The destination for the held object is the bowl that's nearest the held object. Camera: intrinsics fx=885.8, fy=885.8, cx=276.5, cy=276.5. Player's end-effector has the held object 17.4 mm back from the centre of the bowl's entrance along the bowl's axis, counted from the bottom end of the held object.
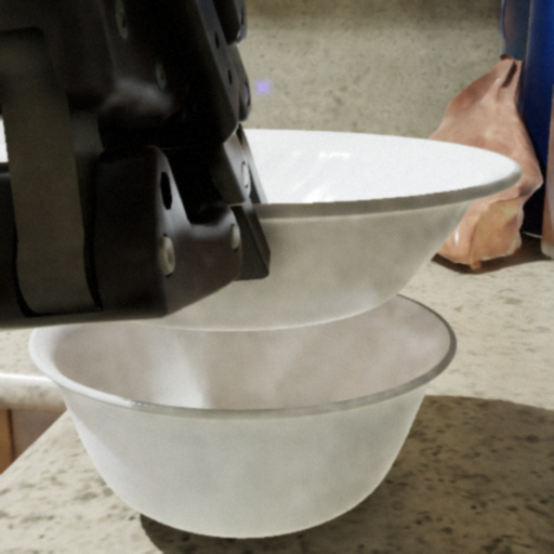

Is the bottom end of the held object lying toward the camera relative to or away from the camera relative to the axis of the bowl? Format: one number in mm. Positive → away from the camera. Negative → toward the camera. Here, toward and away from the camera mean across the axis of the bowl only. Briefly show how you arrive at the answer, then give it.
Bottom at [234, 285], bowl at [244, 325]
Gap along the axis ≈ 17.4 mm
Pushed straight in, it lands at [234, 333]
Its miss has a component of 7.3 px toward the camera
Scale that way ≈ 0.93 px/mm
Offset = 7.3 / 0.93 = 7.8 mm
Final answer: -7.8
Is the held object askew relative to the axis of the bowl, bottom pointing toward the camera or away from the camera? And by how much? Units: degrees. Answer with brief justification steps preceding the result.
If it were straight, the held object would be seen about 74° from end-on
It's seen about 75° from end-on
Its top leans 75 - 74 = 1° away from the camera, so its bottom points toward the camera
Final answer: toward, 1 deg
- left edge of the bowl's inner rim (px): [41, 327]
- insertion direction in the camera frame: [-0.01, 0.96, 0.27]
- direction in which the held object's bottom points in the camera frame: [-0.01, 0.97, 0.26]
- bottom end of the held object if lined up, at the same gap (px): [244, 278]
